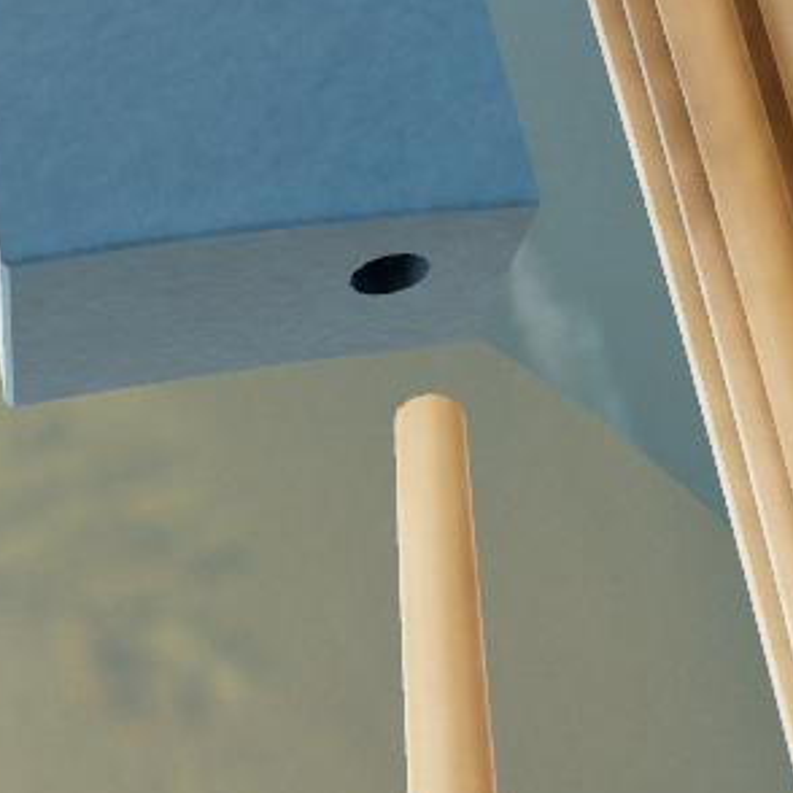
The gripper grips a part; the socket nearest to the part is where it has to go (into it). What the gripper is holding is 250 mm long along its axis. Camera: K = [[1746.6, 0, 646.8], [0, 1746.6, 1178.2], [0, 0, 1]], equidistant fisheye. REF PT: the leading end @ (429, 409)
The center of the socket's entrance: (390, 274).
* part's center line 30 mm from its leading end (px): (449, 746)
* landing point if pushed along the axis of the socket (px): (390, 249)
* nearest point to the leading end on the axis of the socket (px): (428, 431)
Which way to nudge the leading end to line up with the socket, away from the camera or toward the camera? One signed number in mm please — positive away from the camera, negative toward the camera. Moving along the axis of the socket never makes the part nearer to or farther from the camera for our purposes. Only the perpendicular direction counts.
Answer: 4.1
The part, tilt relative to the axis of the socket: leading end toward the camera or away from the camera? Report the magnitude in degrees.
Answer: away, 17°
